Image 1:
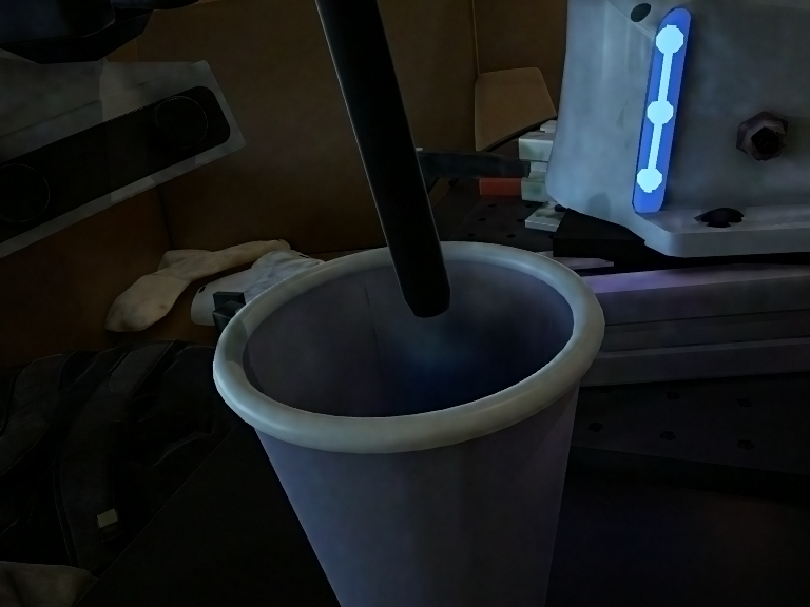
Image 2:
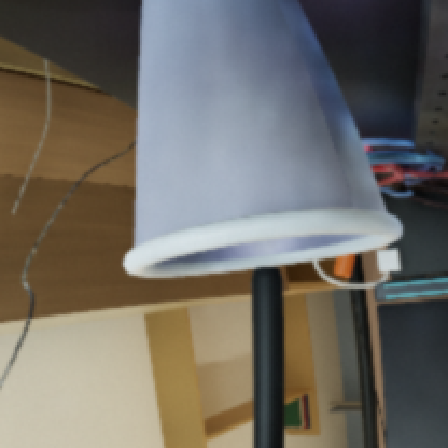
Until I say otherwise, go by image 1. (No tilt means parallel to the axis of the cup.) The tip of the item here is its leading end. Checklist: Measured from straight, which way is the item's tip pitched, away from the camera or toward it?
The tip is pitched 2° away from the camera.
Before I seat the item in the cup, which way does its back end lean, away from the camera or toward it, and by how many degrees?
Toward the camera, by 2 degrees.
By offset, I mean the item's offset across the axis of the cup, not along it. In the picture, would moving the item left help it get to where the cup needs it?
Yes
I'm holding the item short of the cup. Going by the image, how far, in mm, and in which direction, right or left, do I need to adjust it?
6 mm, left
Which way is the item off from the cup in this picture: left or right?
right
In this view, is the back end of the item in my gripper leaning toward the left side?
Yes
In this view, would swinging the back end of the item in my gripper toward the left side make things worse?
Yes
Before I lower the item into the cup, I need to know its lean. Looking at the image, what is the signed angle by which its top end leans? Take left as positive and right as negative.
7°
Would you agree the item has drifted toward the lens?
Yes
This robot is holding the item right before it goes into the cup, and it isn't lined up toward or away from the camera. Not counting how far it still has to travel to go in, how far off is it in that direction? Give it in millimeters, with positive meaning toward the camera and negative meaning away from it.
+5 mm
